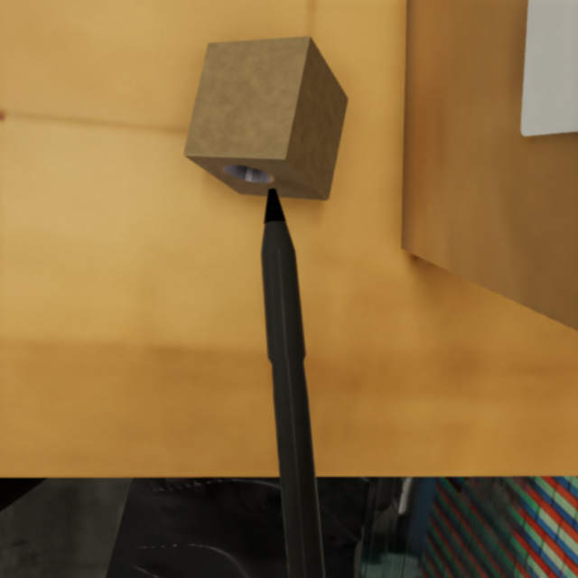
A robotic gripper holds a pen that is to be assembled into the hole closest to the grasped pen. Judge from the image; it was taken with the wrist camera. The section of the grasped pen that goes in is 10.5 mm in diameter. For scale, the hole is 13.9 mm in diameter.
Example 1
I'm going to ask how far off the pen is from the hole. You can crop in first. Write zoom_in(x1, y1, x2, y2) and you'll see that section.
zoom_in(200, 120, 400, 320)
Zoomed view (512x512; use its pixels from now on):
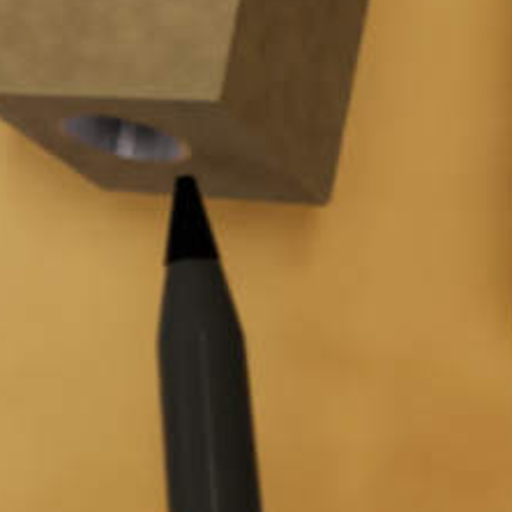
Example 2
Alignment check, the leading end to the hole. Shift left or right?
Left
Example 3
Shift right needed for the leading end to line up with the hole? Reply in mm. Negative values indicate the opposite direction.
-8
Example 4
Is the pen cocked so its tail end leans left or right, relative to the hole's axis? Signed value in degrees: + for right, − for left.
16
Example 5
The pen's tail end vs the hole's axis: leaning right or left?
Right
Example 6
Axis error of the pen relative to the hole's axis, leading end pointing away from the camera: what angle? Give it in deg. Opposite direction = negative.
-2
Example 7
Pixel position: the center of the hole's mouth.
(123, 138)
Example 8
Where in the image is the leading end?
(184, 177)
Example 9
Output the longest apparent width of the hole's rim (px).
124 px
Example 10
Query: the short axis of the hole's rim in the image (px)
36 px
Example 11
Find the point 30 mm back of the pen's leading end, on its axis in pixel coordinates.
(208, 445)
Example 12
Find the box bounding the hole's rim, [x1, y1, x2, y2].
[62, 115, 183, 160]
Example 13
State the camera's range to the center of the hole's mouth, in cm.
15.8 cm
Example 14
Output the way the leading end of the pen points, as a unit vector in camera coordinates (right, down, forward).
[-0.09, -1.00, 0.04]
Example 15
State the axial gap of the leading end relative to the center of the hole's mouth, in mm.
3 mm
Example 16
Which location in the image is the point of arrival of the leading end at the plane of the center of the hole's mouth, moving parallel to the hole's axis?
(190, 151)
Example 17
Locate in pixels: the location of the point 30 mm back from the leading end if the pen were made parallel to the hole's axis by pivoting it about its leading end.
(131, 440)
